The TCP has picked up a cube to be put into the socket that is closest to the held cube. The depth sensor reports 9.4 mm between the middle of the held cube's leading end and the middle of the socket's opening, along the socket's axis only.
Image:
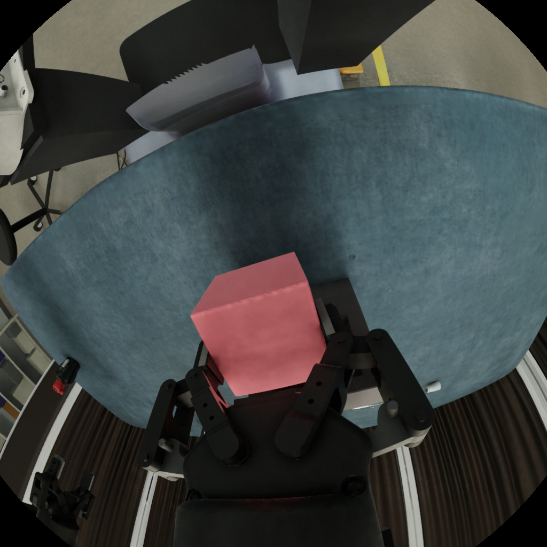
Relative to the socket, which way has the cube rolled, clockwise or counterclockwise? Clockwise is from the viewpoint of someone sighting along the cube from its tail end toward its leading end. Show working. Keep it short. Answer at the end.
Across its leading end, its midline runs from (240, 366) to (323, 345)
Matched to the socket, that would run from (241, 363) to (324, 348)
So it's rolled about 6° counterclockwise
Final answer: Counterclockwise

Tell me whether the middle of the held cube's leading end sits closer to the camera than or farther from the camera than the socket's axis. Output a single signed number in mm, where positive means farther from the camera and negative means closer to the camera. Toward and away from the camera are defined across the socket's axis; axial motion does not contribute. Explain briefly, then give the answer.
Leading end at (281, 357), socket at (313, 349)
Gap along the axis ≈ 9.4 mm
Pushed straight in, it lands at (284, 364)
Its miss has a component of 2.8 px closer to the camera
Scale that way ≈ 0.91 px/mm
Offset = 2.8 / 0.91 = 3.1 mm
Final answer: -3.1

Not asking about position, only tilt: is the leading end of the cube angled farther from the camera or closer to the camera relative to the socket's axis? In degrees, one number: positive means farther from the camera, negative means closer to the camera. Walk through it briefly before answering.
If it were straight, the cube would be seen about 41° from end-on
It's seen about 52° from end-on
Its tail end leans 52 - 41 = 11° farther from the camera, so its leading end points closer to the camera
Final answer: -11

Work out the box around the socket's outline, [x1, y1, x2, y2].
[271, 312, 364, 391]

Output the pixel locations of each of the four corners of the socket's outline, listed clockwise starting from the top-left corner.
(274, 328), (346, 312), (364, 374), (271, 391)

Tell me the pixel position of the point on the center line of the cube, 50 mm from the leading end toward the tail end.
(260, 304)

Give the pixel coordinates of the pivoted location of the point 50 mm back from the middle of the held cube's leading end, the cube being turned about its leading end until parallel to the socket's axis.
(260, 312)
